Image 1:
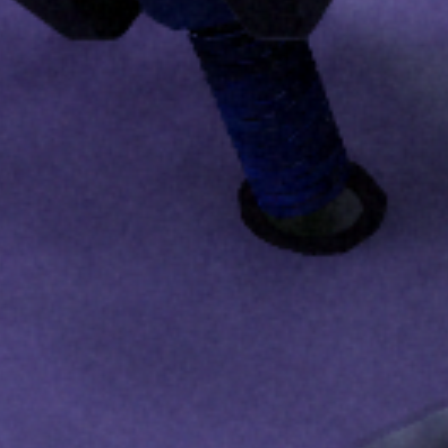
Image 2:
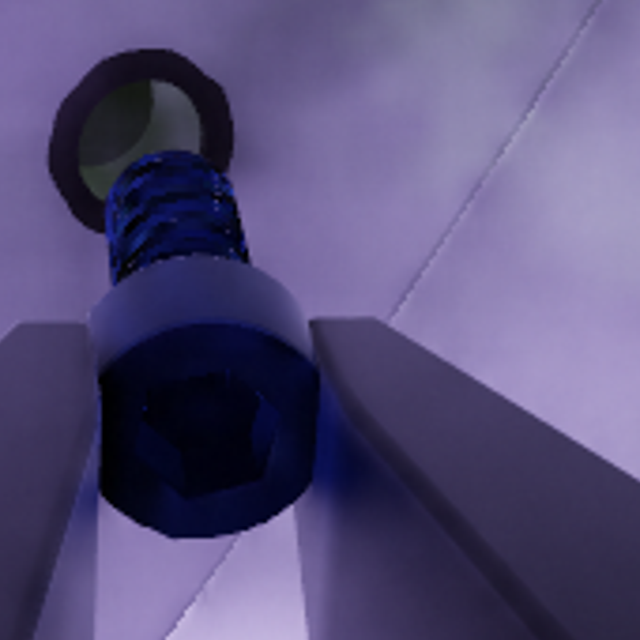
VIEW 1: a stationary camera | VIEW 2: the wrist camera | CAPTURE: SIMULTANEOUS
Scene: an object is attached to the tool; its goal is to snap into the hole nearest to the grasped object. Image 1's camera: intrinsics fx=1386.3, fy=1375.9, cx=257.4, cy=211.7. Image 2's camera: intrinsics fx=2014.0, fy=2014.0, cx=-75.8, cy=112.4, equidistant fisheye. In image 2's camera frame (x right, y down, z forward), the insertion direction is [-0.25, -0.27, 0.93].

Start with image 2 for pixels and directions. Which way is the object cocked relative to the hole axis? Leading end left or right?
right
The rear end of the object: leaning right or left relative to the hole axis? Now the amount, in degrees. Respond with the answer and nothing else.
17 degrees left
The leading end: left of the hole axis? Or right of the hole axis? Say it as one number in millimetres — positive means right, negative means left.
0
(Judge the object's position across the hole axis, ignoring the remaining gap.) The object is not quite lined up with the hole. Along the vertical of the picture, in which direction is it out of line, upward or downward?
Downward
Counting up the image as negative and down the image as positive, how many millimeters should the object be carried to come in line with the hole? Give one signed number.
-3 mm
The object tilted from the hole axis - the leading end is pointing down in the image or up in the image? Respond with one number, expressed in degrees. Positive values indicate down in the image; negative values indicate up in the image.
-5
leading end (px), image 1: (303, 183)
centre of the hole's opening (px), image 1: (311, 201)
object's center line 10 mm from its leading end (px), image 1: (267, 88)
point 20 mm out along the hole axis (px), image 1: (319, 6)
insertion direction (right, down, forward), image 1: [0.00, 0.74, 0.68]
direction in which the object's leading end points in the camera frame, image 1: [0.30, 0.73, 0.61]
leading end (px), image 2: (169, 207)
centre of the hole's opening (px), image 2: (142, 146)
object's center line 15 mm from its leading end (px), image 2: (187, 316)
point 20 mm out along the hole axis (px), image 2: (267, 248)
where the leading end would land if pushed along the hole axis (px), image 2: (145, 186)
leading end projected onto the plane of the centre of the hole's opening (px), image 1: (302, 222)
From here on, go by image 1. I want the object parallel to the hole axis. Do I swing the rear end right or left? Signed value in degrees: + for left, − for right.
-18
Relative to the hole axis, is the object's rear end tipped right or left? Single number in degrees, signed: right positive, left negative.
-18
